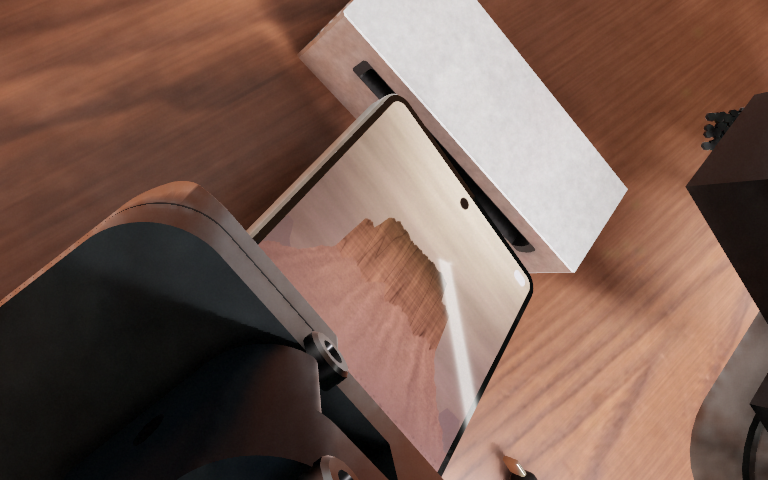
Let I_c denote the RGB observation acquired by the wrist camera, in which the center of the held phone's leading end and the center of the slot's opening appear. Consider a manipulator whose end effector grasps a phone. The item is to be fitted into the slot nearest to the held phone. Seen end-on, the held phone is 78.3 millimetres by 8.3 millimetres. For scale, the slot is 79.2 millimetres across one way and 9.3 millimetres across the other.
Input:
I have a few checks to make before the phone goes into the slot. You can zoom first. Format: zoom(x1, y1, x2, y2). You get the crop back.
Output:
zoom(260, 20, 720, 480)
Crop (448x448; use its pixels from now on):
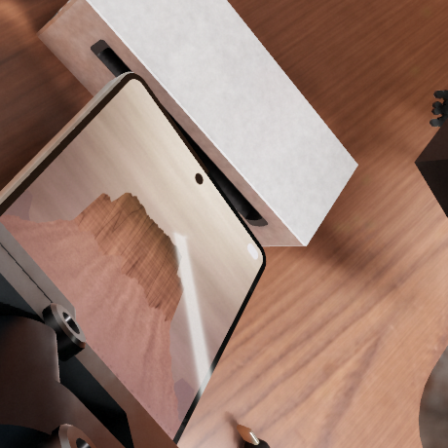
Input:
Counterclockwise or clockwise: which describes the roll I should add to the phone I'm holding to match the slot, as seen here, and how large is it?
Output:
Counterclockwise, 4°.
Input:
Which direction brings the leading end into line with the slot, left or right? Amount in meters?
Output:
Left, 0.0095 m
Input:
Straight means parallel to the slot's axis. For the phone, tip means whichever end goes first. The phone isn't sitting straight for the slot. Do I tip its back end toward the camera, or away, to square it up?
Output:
Away
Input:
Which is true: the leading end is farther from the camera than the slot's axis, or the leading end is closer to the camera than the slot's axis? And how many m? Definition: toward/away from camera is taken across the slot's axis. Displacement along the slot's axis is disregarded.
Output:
Closer, 0.0092 m
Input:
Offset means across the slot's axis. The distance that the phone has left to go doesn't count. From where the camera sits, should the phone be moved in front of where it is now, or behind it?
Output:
behind
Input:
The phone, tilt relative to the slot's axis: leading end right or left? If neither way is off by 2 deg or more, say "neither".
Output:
neither
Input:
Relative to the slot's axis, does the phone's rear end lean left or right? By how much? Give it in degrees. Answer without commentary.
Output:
Right, 1 deg
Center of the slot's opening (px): [183, 140]
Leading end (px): [197, 170]
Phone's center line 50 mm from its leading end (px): [120, 280]
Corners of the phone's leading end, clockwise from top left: [120, 80], [139, 69], [268, 253], [248, 257]
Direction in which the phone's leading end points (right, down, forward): [0.48, -0.63, 0.61]
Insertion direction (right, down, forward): [0.58, -0.74, 0.34]
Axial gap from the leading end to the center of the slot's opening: 0.0103 m
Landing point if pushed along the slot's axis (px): [215, 147]
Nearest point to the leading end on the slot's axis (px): [166, 162]
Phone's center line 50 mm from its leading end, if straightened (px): [103, 294]
